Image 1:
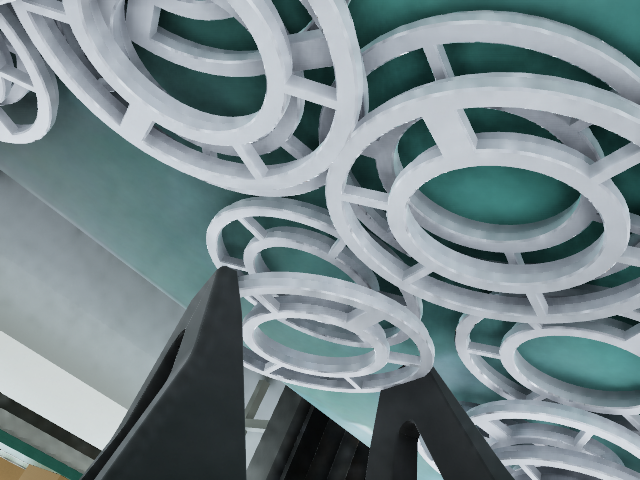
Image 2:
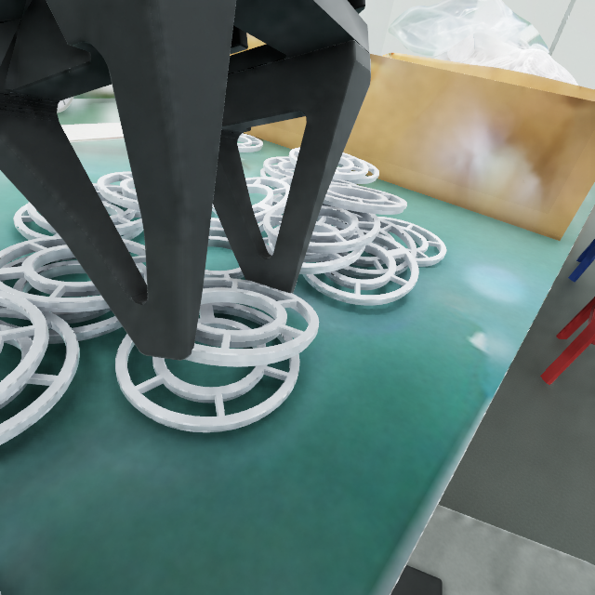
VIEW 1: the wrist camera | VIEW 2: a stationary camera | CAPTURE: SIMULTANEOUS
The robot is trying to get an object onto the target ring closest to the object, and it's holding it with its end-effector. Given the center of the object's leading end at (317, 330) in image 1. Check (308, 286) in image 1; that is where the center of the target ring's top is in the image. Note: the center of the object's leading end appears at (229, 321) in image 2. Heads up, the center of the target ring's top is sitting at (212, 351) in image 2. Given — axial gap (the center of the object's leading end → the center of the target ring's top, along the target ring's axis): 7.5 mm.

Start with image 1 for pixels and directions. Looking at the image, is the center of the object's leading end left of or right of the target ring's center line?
Right

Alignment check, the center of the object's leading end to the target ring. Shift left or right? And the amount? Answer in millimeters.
Left, 6.1 mm

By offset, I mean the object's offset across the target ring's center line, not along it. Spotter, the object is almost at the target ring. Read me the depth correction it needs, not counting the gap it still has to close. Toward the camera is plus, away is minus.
+3.2 mm

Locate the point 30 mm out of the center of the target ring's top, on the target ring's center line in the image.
(250, 405)

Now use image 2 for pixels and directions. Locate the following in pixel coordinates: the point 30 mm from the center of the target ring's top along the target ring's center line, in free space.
(216, 263)

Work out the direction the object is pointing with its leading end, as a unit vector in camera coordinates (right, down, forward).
[-0.14, 0.92, 0.36]

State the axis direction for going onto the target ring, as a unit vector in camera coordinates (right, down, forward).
[-0.16, 0.82, 0.55]

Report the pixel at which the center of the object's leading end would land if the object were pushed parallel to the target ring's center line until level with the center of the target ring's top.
(228, 340)

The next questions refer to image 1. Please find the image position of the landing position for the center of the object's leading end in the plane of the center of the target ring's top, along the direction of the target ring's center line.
(329, 302)

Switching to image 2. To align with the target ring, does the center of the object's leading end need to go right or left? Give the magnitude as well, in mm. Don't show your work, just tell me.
Left, 4.5 mm

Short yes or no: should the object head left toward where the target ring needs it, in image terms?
Yes

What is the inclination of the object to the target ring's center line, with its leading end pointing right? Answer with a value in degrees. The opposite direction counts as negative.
-1

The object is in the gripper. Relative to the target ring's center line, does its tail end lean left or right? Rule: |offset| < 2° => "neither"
neither
